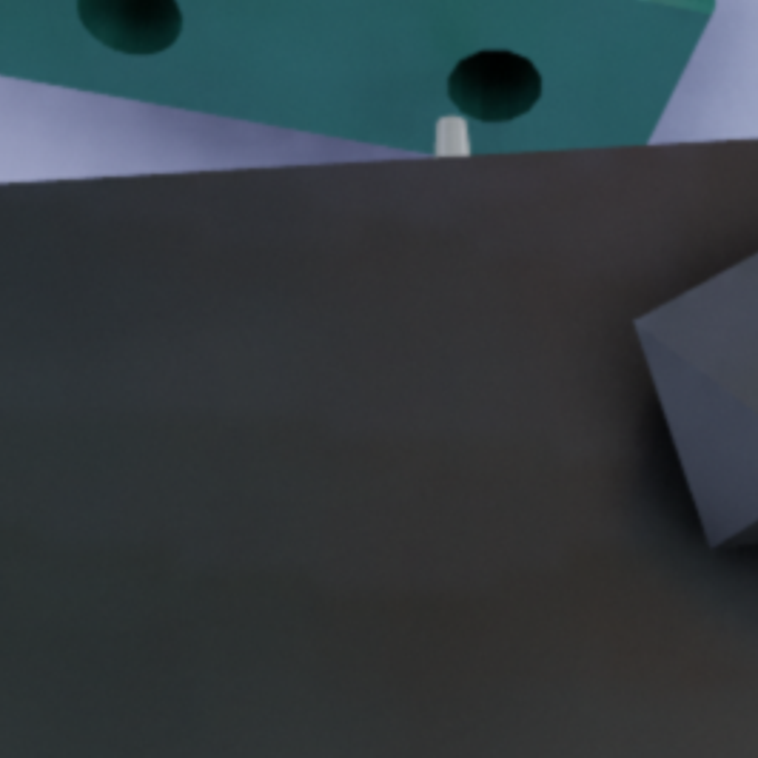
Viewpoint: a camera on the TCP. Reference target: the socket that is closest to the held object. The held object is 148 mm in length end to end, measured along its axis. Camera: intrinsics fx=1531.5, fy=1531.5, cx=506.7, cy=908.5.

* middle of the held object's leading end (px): (451, 123)
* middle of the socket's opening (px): (494, 86)
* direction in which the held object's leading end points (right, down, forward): [-0.04, -1.00, 0.02]
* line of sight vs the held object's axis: 62 deg
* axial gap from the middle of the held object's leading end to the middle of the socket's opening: 3.0 mm
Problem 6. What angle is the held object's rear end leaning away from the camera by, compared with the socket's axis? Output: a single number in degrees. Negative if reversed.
+13
